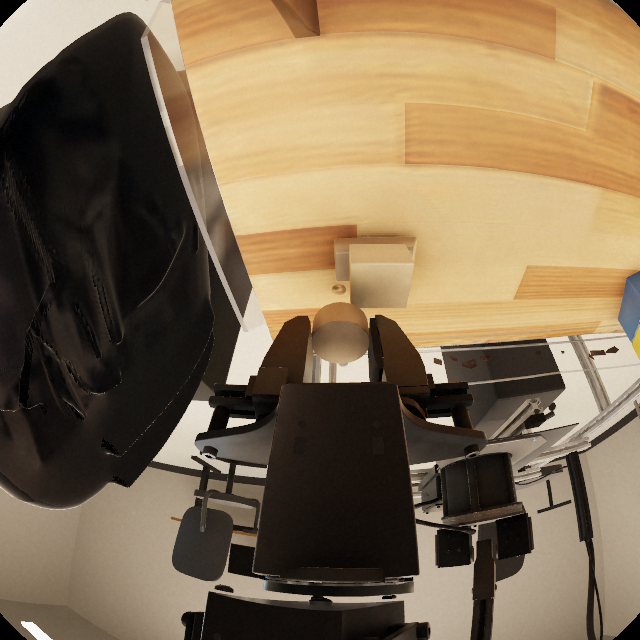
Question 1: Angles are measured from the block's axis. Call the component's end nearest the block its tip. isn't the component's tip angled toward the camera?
no
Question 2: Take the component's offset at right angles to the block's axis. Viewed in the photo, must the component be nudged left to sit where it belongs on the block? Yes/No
No
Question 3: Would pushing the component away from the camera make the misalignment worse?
Yes
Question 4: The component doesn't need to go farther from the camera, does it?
No, it doesn't.
